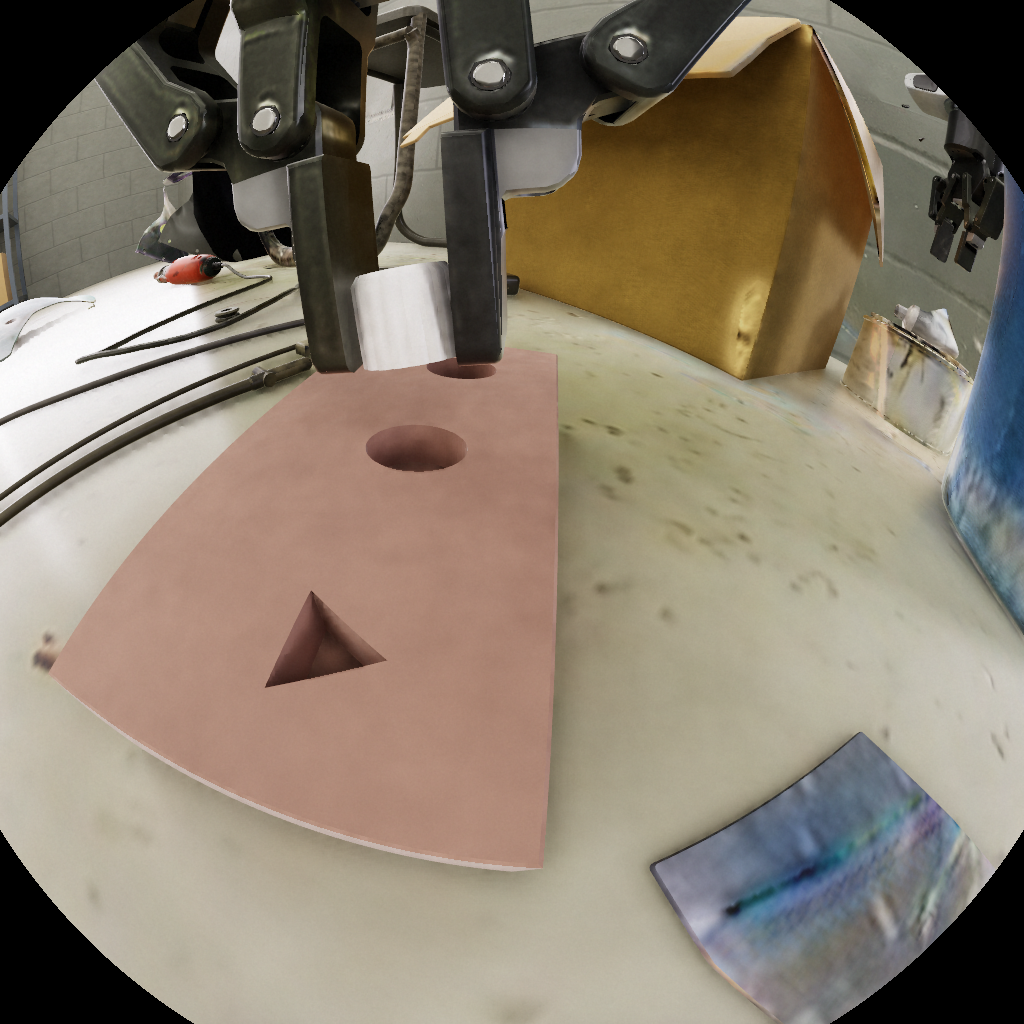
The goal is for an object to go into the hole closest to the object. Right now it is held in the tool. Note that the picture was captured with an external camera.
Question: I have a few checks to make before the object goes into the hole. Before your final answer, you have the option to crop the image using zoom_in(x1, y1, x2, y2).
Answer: zoom_in(260, 200, 580, 520)
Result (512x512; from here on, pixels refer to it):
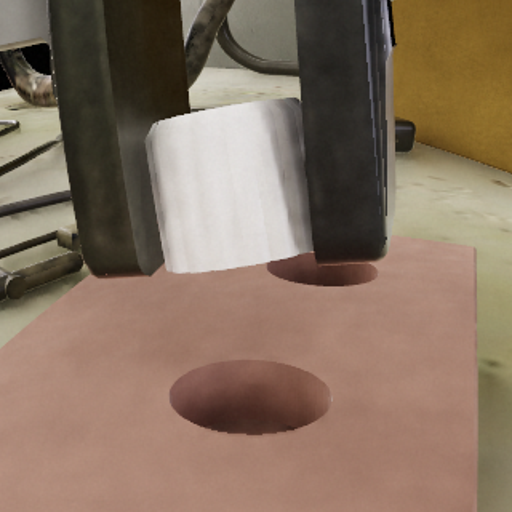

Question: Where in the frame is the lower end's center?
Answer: (249, 251)

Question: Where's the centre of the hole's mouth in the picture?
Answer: (249, 393)

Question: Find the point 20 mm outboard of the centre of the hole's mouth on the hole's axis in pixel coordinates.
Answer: (249, 237)

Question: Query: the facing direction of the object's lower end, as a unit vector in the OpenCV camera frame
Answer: [0.09, 0.83, 0.54]

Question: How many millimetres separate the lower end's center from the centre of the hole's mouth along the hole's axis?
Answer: 18 mm

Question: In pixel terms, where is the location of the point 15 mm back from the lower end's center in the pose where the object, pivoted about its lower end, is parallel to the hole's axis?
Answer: (252, 116)

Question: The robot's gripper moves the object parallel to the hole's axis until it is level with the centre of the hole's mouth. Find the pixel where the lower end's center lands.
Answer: (249, 395)

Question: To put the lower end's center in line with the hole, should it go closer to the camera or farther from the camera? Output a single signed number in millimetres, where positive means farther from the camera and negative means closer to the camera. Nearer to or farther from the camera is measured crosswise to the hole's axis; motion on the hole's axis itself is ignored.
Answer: 0

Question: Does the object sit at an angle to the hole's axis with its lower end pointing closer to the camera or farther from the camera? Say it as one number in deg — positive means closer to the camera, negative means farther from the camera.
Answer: 9

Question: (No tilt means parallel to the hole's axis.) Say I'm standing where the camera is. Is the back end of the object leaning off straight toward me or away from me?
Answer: Away

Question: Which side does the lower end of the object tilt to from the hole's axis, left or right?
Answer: right

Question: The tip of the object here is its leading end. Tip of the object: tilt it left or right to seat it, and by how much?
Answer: Left by 10°
